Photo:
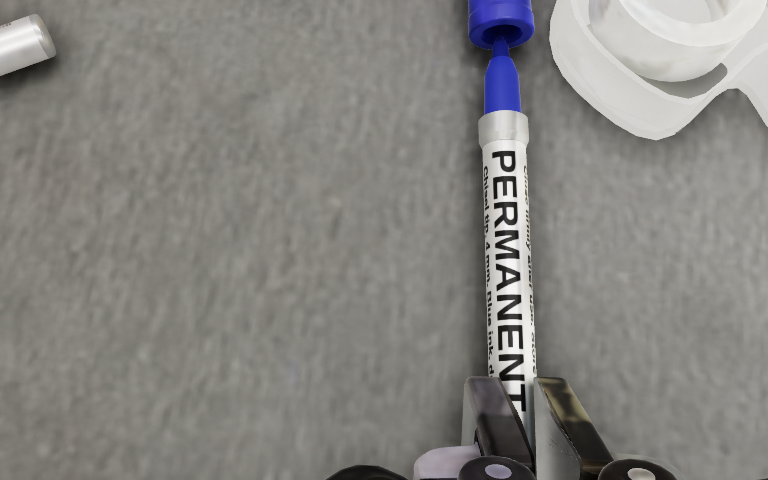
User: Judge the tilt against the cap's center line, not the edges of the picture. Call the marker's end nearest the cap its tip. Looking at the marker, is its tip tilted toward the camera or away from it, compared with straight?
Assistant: away
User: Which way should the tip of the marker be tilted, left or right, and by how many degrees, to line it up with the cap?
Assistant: Left, 2 degrees
